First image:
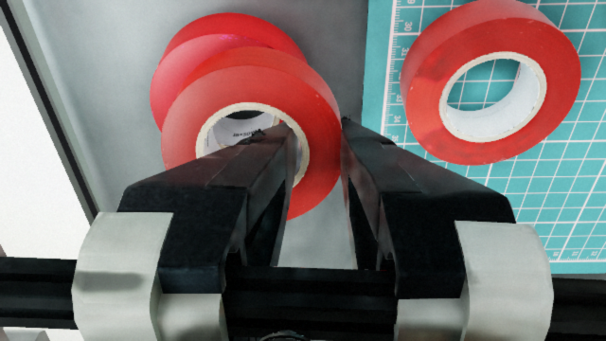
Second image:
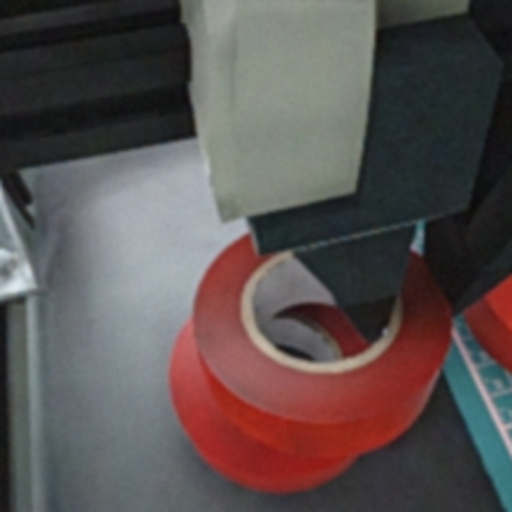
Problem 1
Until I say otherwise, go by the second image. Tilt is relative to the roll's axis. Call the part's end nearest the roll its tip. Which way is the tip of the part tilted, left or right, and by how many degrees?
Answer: Right, 2 degrees
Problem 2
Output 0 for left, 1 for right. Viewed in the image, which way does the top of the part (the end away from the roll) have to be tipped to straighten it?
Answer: 1
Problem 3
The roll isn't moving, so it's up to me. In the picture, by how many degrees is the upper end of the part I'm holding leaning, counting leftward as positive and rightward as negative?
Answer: 2°
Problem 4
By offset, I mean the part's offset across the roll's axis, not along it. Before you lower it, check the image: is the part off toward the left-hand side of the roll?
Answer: No
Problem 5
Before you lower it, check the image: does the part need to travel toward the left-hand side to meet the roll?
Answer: Yes
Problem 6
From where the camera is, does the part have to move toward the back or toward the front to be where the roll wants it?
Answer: front
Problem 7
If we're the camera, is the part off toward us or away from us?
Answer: away from us
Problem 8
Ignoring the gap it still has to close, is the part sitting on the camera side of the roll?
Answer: No
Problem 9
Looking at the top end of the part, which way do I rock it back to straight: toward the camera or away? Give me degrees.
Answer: Toward the camera, 7°
